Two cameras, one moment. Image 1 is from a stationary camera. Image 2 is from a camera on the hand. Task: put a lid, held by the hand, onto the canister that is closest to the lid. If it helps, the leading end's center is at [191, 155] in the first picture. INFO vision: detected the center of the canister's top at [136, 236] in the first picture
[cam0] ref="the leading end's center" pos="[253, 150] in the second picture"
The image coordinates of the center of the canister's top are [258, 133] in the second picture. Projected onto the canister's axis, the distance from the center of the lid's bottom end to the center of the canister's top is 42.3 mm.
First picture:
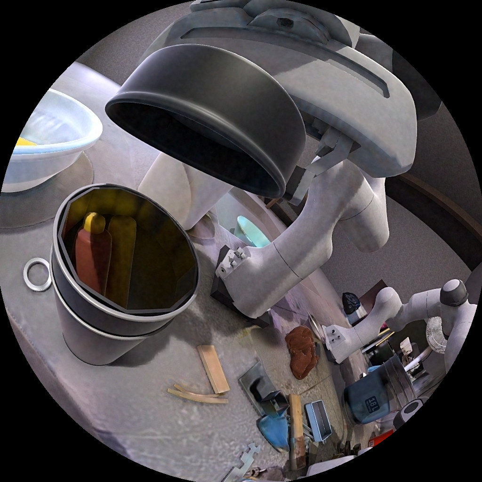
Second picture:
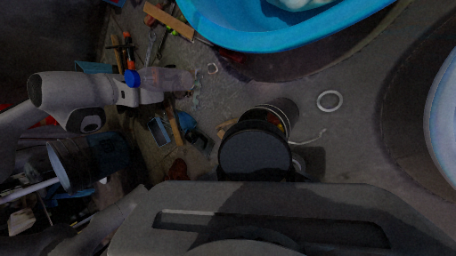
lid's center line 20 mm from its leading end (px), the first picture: [214, 118]
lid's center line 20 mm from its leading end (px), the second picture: [253, 159]
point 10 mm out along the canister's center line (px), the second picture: [256, 135]
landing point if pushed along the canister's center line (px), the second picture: [263, 139]
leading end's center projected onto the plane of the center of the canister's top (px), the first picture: [141, 223]
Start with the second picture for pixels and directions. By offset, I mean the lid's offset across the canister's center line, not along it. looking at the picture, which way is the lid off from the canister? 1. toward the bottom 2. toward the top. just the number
1
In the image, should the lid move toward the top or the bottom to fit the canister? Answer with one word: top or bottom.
top
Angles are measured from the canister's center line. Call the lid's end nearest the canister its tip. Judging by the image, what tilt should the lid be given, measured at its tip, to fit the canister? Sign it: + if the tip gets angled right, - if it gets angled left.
20°
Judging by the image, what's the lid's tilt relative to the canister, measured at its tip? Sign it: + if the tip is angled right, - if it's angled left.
-20°
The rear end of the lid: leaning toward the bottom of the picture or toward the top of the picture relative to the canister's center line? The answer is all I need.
down
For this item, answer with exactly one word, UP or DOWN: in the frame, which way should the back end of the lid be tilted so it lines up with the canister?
UP
